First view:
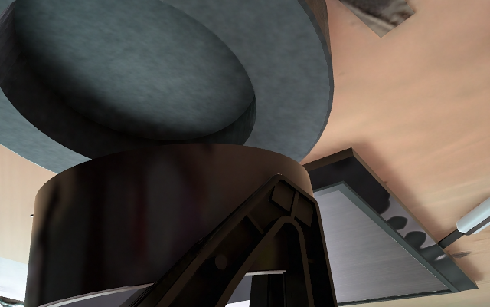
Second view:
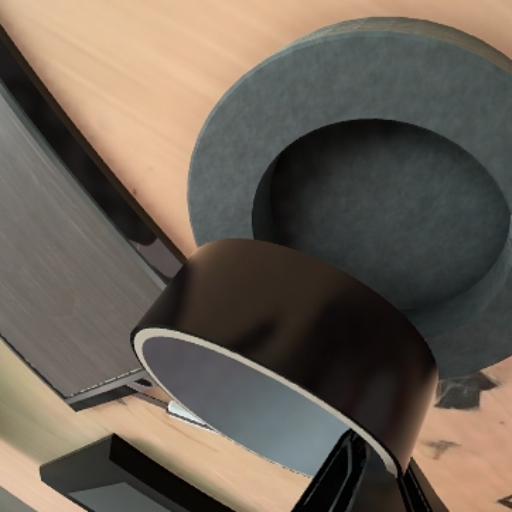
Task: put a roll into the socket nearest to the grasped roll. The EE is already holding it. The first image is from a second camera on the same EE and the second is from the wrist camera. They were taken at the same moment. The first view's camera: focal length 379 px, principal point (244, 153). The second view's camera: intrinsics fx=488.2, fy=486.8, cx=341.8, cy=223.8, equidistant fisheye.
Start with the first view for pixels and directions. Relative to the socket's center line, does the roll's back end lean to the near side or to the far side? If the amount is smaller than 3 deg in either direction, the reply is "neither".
Far side

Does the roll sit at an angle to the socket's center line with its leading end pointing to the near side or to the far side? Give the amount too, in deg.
Near side, 6 deg

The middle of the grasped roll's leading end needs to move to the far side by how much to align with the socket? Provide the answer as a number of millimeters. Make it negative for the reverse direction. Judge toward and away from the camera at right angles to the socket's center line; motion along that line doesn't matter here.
-9.5

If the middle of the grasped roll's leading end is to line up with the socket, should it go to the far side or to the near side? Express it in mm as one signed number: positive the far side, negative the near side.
-9.5

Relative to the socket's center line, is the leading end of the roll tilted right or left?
Left

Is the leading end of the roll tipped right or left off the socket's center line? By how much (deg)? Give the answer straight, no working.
Left, 15 deg
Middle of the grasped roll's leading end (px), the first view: (181, 203)
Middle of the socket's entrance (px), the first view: (129, 104)
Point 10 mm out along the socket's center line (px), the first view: (122, 126)
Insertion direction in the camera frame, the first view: [0.07, -0.81, 0.58]
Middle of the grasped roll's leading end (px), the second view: (303, 340)
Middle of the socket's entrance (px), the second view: (378, 246)
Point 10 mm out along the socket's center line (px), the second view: (373, 265)
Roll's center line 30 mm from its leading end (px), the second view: (257, 422)
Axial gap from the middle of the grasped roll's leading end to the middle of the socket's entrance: 27.2 mm
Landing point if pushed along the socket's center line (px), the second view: (325, 285)
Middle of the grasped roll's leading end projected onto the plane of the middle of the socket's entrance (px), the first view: (194, 138)

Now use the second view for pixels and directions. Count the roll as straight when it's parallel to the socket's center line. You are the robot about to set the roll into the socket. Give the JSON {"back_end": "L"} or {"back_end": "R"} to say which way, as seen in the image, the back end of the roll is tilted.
{"back_end": "L"}

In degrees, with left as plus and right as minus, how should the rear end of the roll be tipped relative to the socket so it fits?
-8°

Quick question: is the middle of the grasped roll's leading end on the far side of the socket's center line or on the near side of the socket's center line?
Far side

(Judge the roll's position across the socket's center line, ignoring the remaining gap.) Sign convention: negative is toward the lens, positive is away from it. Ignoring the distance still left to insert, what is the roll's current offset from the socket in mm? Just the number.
22.9
